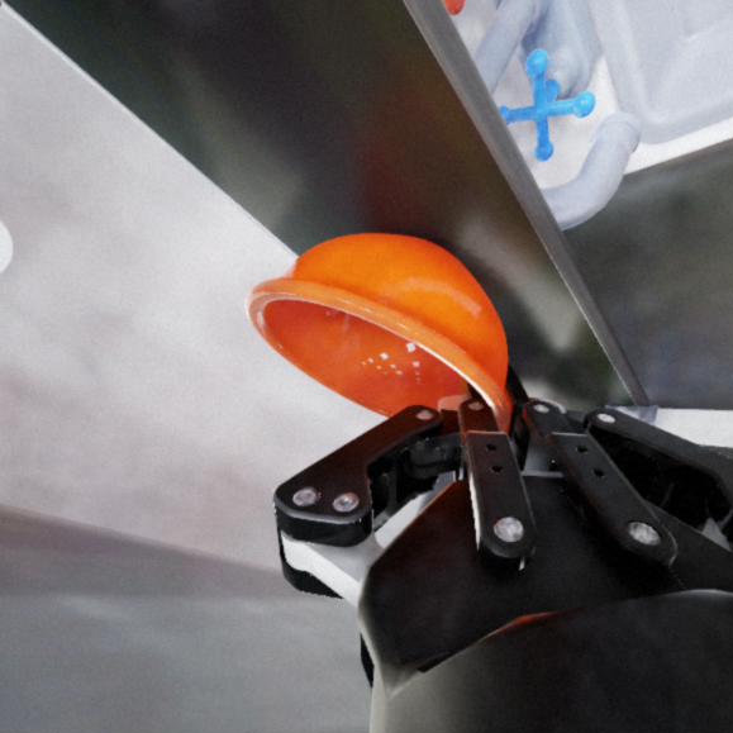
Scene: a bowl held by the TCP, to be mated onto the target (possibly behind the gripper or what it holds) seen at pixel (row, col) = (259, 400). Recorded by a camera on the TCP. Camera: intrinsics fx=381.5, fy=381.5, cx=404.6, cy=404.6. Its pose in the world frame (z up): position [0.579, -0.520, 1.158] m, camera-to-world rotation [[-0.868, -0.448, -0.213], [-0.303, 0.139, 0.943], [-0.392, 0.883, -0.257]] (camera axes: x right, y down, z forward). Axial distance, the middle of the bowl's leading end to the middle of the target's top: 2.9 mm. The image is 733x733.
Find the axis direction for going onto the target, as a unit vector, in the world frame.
[0.00, 0.00, -1.00]
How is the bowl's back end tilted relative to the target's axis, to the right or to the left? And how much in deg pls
left, 1 degree
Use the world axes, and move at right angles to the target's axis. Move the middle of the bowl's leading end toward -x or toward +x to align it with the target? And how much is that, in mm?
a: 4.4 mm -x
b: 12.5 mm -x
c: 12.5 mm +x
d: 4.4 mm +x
c
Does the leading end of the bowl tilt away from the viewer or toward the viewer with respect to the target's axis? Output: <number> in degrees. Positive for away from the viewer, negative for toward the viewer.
0
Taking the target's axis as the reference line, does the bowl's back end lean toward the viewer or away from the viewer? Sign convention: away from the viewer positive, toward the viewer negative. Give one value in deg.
0
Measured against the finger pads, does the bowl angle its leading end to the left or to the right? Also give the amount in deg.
right, 22 degrees
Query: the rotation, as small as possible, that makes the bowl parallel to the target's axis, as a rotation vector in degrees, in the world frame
[0, -1, 0]
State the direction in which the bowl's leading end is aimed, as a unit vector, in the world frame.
[-0.01, 0.00, -1.00]
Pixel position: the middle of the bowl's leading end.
(424, 277)
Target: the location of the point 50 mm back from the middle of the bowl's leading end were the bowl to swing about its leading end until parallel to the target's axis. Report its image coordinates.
(376, 376)
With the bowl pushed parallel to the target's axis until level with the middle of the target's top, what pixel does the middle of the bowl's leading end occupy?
(426, 272)
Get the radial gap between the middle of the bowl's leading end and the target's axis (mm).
12.6 mm
